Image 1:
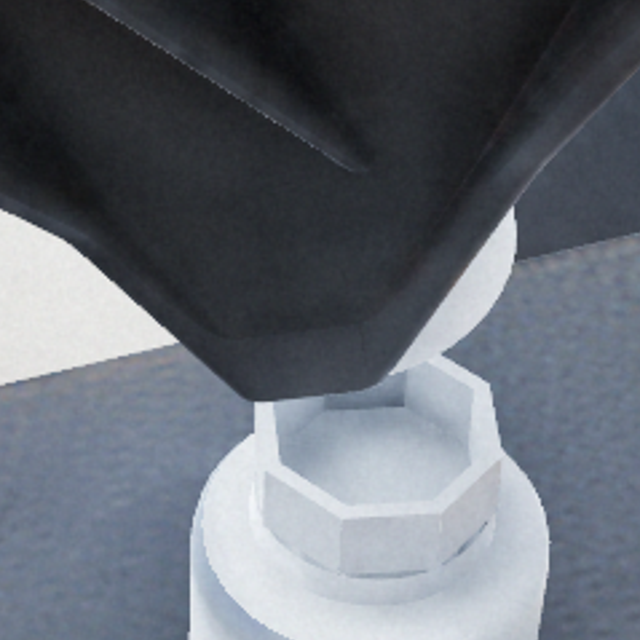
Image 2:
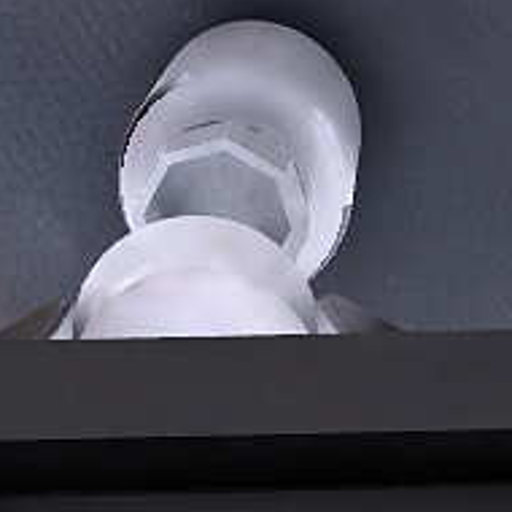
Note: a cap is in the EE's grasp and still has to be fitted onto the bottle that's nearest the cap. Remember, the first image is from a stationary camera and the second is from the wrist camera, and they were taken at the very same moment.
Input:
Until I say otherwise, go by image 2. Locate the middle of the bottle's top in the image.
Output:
x=218, y=226

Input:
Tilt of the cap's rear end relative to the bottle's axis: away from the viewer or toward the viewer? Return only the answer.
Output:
Away

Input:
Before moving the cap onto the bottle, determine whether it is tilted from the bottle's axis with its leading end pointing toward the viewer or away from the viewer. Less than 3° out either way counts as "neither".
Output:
Toward

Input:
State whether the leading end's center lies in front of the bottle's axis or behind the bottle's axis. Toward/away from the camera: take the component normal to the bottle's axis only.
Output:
Behind

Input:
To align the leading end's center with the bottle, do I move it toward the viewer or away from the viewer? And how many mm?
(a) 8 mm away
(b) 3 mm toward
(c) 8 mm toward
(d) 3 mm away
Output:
b

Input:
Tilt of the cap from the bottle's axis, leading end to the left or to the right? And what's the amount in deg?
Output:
11° left

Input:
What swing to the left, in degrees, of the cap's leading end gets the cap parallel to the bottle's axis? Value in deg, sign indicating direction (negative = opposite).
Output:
-11

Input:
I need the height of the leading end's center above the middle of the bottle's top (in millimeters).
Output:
19

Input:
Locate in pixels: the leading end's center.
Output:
x=195, y=324

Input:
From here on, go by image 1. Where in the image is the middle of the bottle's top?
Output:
x=377, y=426

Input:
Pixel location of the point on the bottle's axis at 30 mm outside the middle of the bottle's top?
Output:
x=393, y=168

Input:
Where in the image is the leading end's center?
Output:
x=349, y=259

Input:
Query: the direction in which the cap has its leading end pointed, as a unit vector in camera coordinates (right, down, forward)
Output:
[0.16, 0.56, 0.81]

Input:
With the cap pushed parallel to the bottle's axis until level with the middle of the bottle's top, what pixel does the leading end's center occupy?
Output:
x=342, y=420

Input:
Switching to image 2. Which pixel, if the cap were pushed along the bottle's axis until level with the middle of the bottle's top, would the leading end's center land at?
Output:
x=218, y=251

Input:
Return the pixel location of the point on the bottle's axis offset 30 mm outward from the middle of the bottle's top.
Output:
x=179, y=341

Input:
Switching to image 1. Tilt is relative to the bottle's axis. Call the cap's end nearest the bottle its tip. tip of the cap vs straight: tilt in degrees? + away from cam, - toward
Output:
+8°

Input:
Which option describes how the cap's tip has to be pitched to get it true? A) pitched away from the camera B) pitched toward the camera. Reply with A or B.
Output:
B
